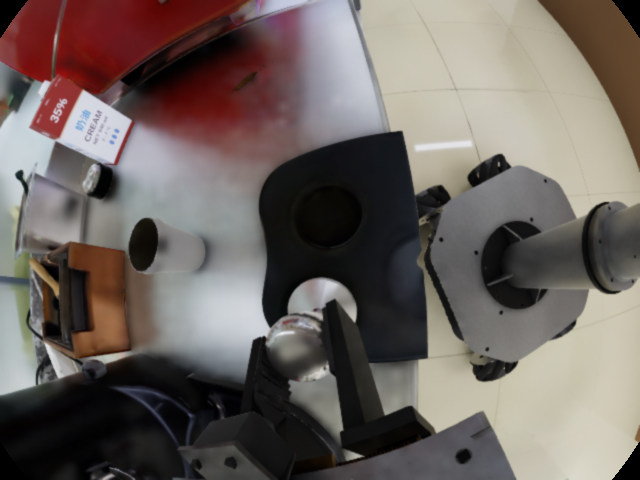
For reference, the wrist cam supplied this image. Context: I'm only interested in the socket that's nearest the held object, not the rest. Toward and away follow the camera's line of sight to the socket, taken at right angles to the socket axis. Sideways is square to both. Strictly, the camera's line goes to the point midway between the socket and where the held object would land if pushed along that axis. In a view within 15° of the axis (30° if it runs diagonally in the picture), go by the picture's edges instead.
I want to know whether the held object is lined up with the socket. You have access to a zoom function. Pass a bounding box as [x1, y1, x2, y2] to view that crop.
[260, 230, 440, 410]
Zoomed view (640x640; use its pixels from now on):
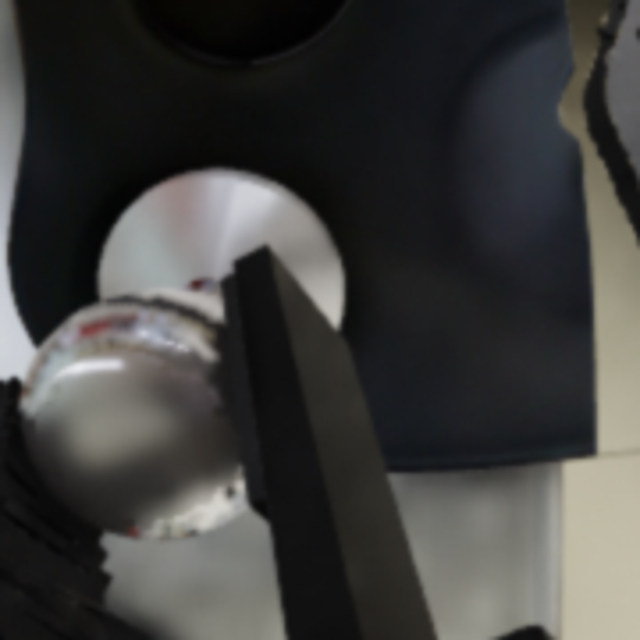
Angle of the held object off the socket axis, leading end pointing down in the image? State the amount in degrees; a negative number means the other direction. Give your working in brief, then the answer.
Leading end at (221, 287)
50 mm back along its center line: (178, 367)
If it were straight, that would be at (150, 315)
The difference has a component of 58.3 px down in the image
At about 5.29 px/mm, that's 58.3 / 5.29 = 11.0 mm
Its back end leans asin(11.0 / 50) = 13° that way, so its leading end points up in the image
So: -13
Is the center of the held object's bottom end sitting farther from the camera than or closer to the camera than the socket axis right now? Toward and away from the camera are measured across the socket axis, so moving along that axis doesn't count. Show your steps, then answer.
Leading end at (221, 287), socket at (194, 300)
Gap along the axis ≈ 8.2 mm
Pushed straight in, it lands at (230, 284)
Its miss has a component of 40.1 px closer to the camera
Scale that way ≈ 3.85 px/mm
Offset = 40.1 / 3.85 = 10.4 mm
So: Closer
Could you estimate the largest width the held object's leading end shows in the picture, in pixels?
242
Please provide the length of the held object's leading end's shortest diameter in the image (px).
225
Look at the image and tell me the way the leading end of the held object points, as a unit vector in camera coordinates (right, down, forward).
[0.17, -0.04, 0.98]
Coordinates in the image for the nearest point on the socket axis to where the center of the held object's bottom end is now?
(183, 304)
